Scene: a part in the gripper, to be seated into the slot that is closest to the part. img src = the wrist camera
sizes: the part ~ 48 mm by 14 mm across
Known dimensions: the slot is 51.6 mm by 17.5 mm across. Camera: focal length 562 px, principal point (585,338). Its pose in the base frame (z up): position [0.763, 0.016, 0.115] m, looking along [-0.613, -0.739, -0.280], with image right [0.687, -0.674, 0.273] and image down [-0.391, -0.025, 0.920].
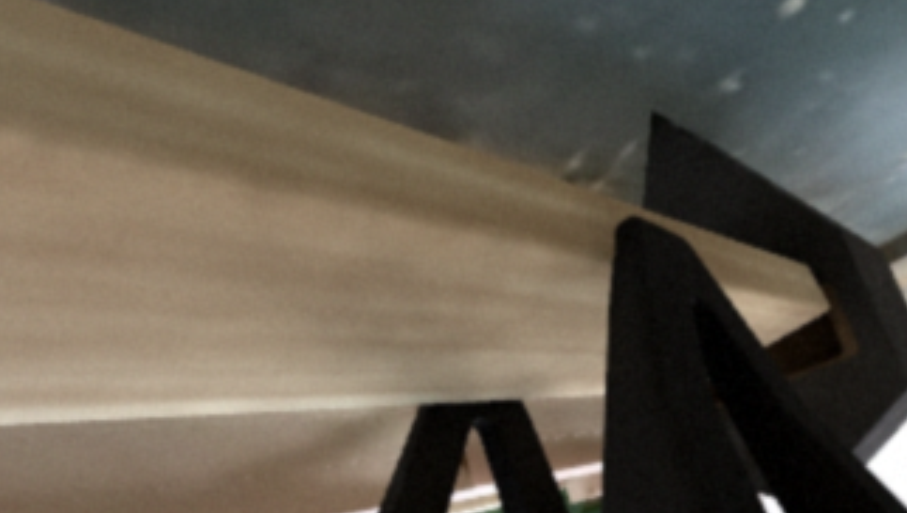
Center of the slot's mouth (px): (745,358)
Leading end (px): (743,332)
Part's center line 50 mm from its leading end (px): (633,321)
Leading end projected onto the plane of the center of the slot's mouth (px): (748,332)
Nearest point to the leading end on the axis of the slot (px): (740,358)

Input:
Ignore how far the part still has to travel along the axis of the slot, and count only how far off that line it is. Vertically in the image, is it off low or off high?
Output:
High

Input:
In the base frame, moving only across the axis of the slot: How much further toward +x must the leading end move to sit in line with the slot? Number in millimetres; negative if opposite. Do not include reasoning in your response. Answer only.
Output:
-4

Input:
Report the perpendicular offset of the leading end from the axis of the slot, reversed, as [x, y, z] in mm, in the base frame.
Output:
[-3.7, 0.0, 6.5]

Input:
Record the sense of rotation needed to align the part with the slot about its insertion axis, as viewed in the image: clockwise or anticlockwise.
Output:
clockwise

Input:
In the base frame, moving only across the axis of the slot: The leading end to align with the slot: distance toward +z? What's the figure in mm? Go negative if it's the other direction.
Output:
6

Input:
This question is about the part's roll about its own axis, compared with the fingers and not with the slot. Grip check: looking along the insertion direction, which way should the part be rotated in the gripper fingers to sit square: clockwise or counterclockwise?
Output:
Clockwise

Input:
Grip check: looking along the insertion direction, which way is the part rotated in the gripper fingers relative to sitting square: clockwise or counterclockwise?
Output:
Counterclockwise

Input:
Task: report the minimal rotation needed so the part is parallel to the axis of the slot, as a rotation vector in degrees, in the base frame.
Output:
[1, 0, 0]

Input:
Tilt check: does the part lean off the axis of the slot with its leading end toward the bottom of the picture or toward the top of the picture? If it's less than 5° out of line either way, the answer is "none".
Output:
none
